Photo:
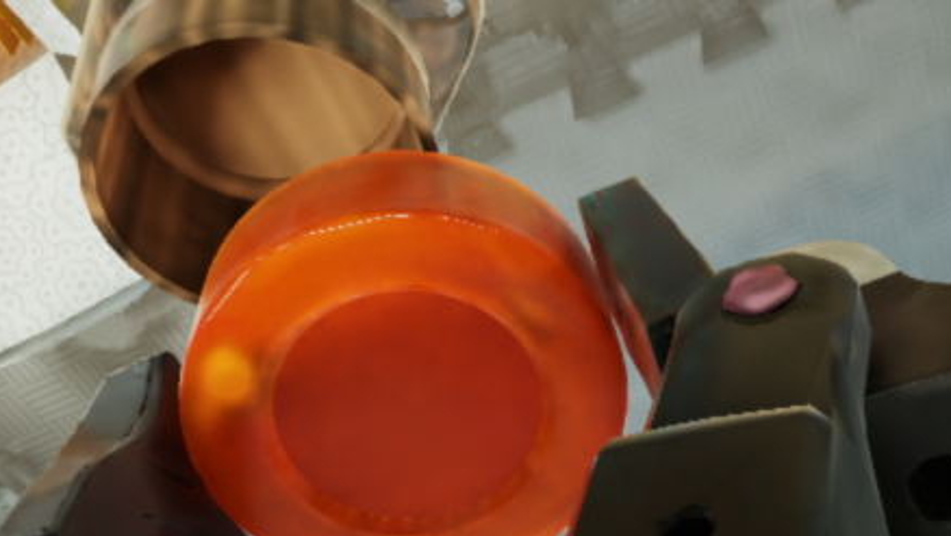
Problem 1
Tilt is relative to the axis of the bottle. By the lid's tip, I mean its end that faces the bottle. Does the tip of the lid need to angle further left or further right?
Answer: Further left

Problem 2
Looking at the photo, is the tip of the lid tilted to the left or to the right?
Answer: To the right.

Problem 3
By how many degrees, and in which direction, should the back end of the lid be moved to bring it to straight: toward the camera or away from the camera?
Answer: 14°, away from the camera

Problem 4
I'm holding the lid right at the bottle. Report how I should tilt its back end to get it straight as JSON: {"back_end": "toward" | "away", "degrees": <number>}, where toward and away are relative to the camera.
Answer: {"back_end": "away", "degrees": 14}

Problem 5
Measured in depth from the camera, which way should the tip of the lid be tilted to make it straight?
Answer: Toward the camera

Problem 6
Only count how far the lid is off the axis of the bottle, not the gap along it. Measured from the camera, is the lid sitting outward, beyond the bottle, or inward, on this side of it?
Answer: Outward

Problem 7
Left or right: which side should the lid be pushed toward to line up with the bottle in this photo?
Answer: left

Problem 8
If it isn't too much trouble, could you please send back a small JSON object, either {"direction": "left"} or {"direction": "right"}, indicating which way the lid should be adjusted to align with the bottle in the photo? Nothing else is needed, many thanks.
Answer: {"direction": "left"}
